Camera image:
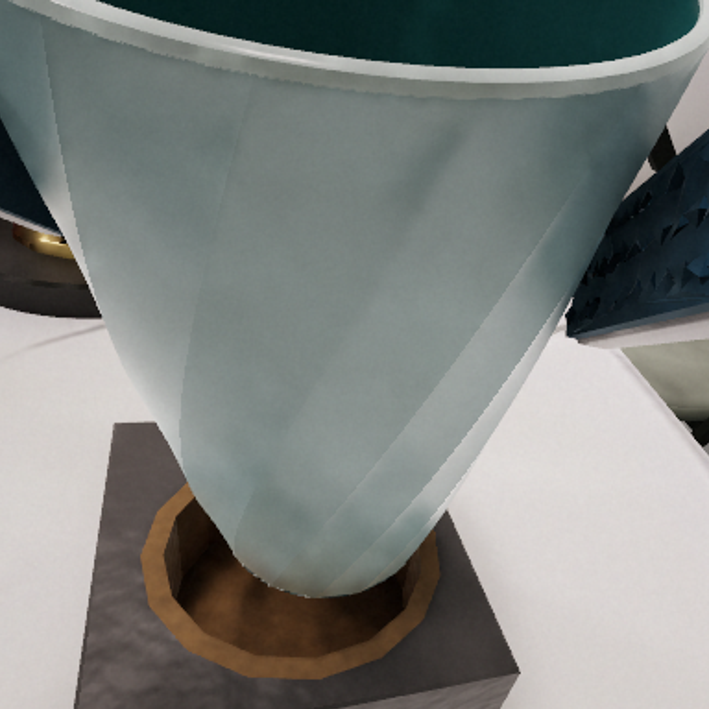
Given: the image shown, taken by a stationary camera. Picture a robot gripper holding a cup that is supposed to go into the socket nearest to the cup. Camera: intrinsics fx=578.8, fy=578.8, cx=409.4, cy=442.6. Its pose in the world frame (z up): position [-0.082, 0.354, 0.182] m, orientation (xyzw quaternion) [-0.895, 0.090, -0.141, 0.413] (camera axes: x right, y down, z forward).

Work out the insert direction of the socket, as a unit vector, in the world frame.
[0.00, 0.00, -1.00]
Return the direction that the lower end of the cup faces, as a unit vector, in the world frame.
[0.10, 0.22, -0.97]
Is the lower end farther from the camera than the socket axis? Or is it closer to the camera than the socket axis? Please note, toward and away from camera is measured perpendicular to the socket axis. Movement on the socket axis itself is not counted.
farther
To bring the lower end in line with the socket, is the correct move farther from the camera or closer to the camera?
closer
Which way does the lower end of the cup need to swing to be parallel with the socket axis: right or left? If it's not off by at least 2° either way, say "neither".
left
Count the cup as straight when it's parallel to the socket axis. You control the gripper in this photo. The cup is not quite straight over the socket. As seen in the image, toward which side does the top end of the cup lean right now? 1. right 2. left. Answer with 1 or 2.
2
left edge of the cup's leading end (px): [220, 493]
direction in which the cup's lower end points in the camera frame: [-0.14, 0.59, 0.79]
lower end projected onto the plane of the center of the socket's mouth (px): [324, 517]
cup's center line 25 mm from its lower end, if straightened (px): [334, 431]
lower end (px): [326, 500]
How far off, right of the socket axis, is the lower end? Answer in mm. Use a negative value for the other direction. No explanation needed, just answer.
6
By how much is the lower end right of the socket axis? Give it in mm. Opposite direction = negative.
6
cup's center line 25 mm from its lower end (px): [328, 448]
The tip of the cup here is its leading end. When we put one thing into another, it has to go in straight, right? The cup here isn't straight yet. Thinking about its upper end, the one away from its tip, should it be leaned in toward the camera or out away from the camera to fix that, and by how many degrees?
Out away from the camera, 14 degrees.
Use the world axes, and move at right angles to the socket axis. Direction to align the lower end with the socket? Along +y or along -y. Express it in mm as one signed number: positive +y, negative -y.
-9
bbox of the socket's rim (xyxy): [163, 460, 420, 658]
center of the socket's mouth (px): [299, 543]
